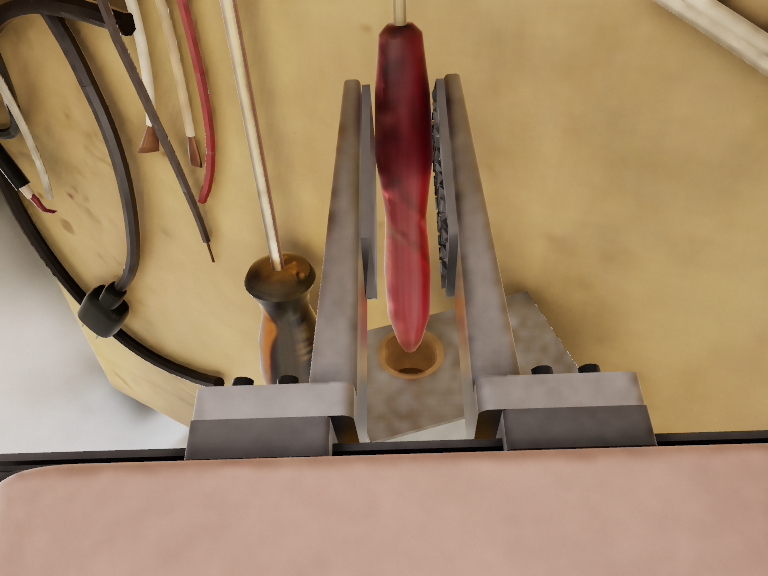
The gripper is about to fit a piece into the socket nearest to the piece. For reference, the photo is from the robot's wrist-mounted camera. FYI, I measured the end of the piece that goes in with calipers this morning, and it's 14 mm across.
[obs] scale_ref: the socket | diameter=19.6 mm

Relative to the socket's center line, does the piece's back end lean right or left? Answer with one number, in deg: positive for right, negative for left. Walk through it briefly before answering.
Leading end at (410, 348)
50 mm back along its center line: (405, 228)
If it were straight, that would be at (409, 235)
The difference has a component of 3.3 px left
At about 3.42 px/mm, that's 3.3 / 3.42 = 1.0 mm
Its back end leans asin(1.0 / 50) = 1° that way, so its leading end points right
Answer: -1
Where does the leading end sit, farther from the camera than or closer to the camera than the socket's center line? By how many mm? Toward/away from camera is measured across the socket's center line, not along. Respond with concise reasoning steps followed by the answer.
Leading end at (410, 348), socket at (410, 352)
Gap along the axis ≈ 4.7 mm
Pushed straight in, it lands at (410, 357)
Its miss has a component of 4.9 px closer to the camera
Scale that way ≈ 2.2 px/mm
Offset = 4.9 / 2.2 = 2.2 mm
Answer: closer, 2.2 mm
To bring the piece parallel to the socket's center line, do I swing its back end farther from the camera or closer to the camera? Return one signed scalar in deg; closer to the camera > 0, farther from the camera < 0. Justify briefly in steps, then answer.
Leading end at (410, 348)
50 mm back along its center line: (405, 228)
If it were straight, that would be at (409, 235)
The difference has a component of 6.9 px farther from the camera
At about 2.17 px/mm, that's 6.9 / 2.17 = 3.2 mm
Its back end leans asin(3.2 / 50) = 4° that way, so its leading end points closer to the camera
Answer: +4
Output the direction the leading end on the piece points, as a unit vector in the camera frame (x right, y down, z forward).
[0.05, 0.76, 0.65]
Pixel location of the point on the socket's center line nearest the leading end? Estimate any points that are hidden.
(410, 343)
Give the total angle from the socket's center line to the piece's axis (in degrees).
4 degrees
